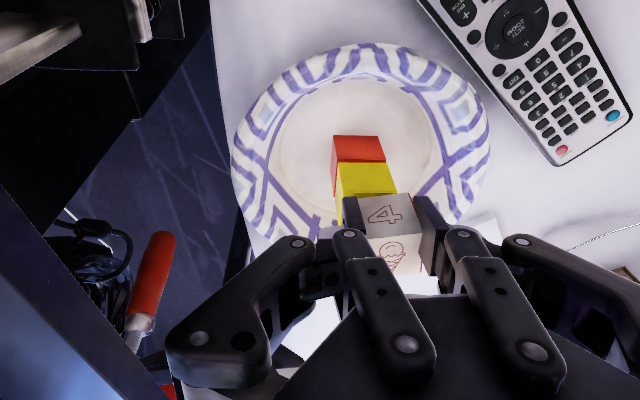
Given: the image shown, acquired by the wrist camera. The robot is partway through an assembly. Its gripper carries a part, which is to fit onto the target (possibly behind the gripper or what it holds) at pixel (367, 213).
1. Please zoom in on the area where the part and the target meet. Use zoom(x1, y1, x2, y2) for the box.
zoom(320, 160, 460, 300)
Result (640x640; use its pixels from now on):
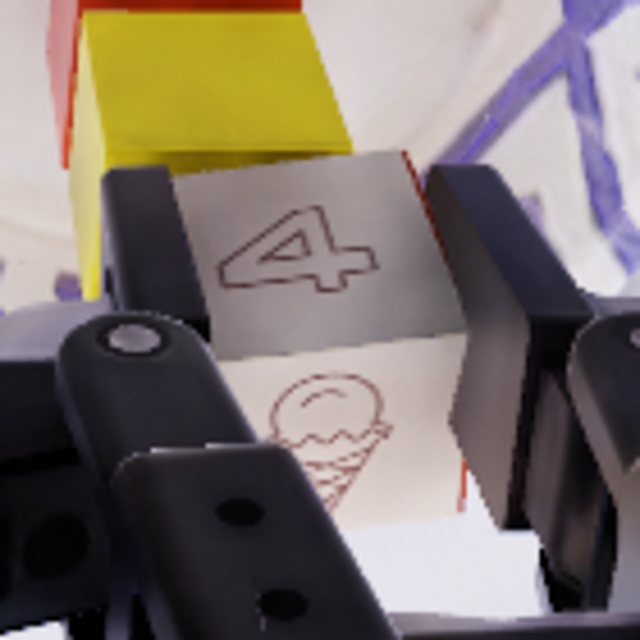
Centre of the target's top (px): (217, 245)
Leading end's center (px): (273, 256)
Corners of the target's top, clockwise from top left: (105, 151), (358, 148), (319, 330), (88, 335)
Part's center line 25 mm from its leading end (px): (316, 418)
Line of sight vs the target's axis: 43°
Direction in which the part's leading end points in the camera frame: [-0.04, -0.63, 0.78]
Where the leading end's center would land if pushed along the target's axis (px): (261, 213)

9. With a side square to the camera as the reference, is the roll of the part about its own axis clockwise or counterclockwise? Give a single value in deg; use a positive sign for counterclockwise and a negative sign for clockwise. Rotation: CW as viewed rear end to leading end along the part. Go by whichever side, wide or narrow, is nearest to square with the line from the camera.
-10

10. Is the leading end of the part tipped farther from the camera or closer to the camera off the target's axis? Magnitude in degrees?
Farther, 1°

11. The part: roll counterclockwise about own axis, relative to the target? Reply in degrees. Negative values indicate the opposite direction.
9

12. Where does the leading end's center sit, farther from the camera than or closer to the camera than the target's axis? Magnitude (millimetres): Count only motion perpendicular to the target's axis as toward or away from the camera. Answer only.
Closer, 3.4 mm

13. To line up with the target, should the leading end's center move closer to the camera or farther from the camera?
Farther

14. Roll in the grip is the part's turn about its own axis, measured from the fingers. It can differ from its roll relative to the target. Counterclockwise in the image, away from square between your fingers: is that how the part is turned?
Yes
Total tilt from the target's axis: 1°
